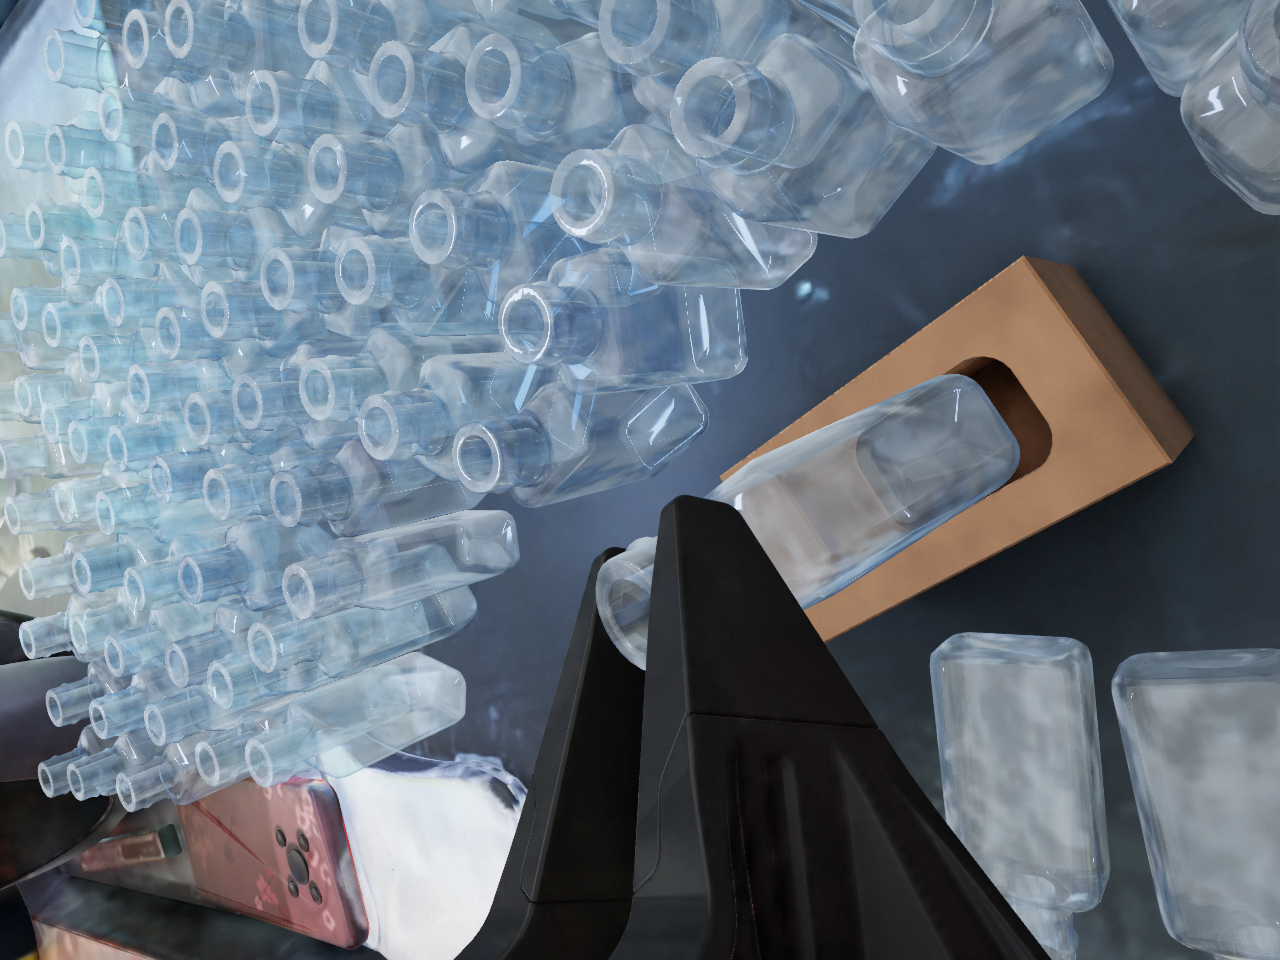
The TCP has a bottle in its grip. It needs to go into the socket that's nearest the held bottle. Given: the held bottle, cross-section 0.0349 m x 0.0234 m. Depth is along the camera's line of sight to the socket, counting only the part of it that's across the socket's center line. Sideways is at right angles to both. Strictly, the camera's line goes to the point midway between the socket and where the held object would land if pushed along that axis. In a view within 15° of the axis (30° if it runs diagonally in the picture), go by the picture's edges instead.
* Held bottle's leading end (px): (934, 451)
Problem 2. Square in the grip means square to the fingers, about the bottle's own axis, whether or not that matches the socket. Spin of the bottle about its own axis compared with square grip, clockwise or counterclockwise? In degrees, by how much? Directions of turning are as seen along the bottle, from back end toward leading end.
Counterclockwise, 1°
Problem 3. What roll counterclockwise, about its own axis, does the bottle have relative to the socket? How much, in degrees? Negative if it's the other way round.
-1
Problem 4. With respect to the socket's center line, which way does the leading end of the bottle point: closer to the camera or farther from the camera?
Closer
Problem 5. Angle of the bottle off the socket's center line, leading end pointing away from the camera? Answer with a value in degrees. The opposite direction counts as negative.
-15
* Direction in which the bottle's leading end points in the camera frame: [0.73, -0.31, 0.61]
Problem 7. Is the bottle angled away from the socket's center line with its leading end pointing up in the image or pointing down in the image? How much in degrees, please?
Up, 5°
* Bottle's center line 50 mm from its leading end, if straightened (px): (829, 492)
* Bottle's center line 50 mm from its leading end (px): (774, 540)
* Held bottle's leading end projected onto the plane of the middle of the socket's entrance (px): (945, 447)
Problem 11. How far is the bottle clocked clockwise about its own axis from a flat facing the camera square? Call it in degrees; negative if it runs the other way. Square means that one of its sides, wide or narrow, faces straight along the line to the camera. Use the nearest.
-2
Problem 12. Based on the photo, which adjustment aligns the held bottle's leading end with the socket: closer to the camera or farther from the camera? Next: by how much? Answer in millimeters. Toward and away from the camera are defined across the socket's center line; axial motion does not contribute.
Closer, 0.4 mm
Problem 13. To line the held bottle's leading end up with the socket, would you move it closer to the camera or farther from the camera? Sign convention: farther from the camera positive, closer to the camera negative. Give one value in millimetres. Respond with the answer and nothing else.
-0.4
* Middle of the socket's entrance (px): (947, 446)
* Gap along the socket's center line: 7.1 mm
